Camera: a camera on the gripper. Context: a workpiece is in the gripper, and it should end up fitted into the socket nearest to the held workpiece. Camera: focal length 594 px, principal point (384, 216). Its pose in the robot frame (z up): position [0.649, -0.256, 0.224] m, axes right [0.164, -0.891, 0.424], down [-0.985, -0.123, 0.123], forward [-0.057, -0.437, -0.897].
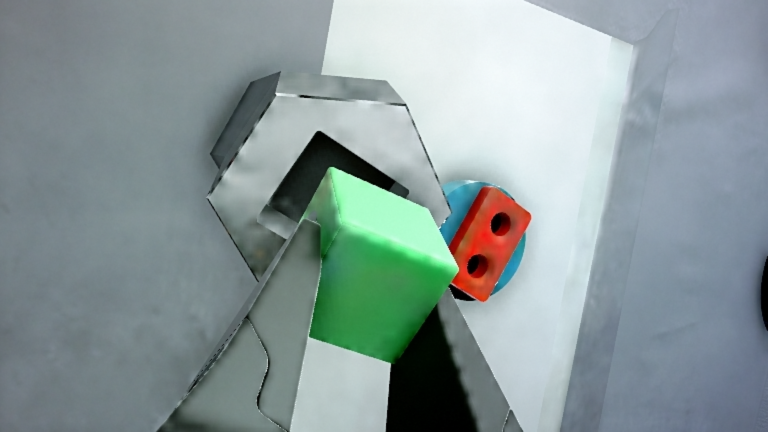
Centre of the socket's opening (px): (333, 205)
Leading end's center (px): (354, 233)
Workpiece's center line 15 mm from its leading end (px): (362, 267)
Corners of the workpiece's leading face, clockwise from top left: (329, 164), (429, 208), (375, 294), (278, 258)
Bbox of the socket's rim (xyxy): [254, 128, 411, 275]
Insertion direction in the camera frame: [-0.12, -0.36, 0.92]
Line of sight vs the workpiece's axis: 30°
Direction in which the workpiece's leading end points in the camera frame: [-0.17, -0.46, 0.87]

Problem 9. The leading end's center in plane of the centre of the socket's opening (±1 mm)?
No
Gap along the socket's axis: 16.6 mm
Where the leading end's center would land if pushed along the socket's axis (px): (349, 209)

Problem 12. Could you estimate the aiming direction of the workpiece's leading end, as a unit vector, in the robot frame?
[0.38, -0.17, -0.91]

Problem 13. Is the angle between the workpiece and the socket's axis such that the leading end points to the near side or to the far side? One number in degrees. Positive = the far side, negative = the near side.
-7

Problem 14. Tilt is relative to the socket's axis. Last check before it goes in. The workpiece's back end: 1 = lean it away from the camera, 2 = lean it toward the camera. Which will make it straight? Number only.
2

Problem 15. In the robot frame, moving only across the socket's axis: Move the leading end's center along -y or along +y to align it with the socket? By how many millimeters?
4.2 mm +y

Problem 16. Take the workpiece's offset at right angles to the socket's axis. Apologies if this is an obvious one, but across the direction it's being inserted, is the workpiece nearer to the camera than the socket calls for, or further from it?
further

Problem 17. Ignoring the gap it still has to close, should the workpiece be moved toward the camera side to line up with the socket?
Yes

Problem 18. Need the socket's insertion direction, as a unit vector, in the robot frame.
[0.28, -0.25, -0.93]

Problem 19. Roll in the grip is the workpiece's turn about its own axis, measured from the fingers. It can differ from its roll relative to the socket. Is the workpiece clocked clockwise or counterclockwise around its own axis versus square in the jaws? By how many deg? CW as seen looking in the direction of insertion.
1° counterclockwise

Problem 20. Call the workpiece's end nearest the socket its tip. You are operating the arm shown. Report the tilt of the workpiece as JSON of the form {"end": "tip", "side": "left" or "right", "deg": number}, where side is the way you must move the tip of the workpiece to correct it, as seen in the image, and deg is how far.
{"end": "tip", "side": "right", "deg": 2}

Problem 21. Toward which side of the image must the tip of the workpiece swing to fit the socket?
Right

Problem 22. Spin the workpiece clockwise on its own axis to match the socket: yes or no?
Yes
